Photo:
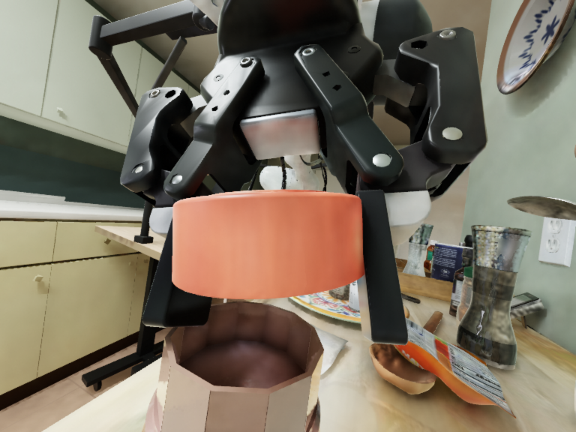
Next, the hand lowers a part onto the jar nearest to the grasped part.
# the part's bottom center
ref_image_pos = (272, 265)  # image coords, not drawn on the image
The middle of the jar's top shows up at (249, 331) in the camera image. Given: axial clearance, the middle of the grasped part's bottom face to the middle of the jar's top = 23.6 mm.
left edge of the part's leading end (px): (181, 270)
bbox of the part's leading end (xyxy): [172, 250, 366, 300]
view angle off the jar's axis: 61 degrees
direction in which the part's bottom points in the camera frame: [0.04, 1.00, -0.01]
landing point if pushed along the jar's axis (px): (262, 340)
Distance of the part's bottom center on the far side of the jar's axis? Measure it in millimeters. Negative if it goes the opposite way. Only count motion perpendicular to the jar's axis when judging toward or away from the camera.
-4.0
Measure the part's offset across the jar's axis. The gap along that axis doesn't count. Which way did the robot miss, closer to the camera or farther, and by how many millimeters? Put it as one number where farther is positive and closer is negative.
-4.0 mm
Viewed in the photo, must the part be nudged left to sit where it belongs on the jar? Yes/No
Yes
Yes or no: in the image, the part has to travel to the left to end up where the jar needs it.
Yes
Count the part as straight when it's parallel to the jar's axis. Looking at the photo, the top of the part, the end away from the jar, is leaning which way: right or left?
left
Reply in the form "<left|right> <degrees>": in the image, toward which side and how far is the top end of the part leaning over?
left 10
